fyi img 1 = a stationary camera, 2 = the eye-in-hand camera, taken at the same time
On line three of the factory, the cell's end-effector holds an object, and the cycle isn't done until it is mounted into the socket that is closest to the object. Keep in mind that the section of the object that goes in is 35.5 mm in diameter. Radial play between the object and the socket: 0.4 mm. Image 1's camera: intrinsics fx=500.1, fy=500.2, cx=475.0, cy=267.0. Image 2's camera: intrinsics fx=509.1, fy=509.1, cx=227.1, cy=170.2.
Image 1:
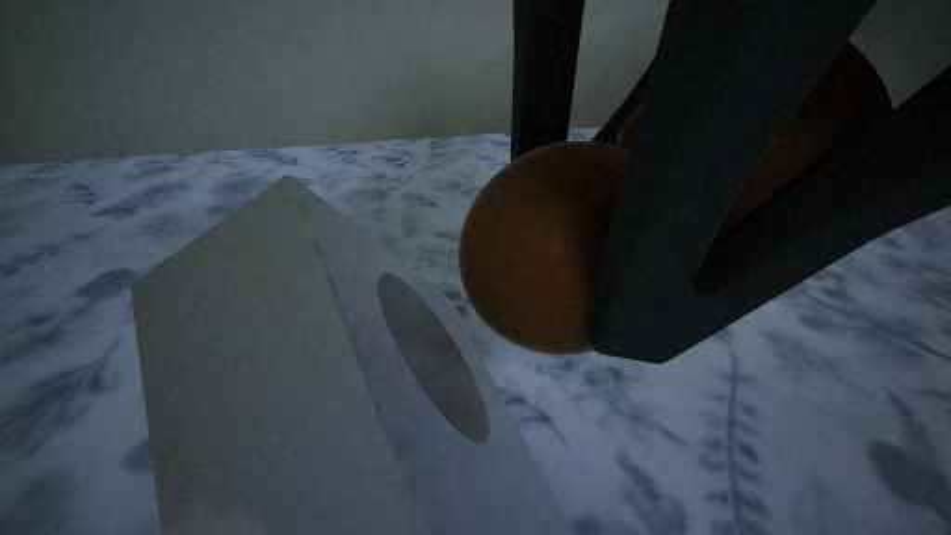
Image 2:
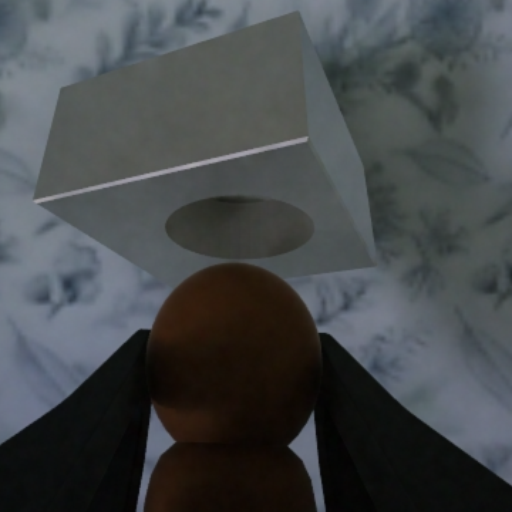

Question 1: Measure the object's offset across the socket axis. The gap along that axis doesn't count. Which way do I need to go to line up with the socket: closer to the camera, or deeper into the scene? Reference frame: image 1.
Deeper into the scene.
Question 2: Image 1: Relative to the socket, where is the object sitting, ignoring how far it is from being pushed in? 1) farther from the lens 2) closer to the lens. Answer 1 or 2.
2
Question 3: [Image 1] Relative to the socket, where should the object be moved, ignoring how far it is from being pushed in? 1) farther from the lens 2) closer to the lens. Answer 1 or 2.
1
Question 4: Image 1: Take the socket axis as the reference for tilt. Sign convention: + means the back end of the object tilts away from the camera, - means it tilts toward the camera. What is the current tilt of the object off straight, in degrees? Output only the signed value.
+2
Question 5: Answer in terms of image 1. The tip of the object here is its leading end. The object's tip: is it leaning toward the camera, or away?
toward
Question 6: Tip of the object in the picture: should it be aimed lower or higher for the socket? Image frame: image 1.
lower
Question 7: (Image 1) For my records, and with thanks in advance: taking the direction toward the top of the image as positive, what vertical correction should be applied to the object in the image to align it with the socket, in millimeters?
-4.2 mm
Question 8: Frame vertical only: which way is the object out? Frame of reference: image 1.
Toward the top
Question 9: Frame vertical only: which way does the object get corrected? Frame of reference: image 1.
Toward the bottom
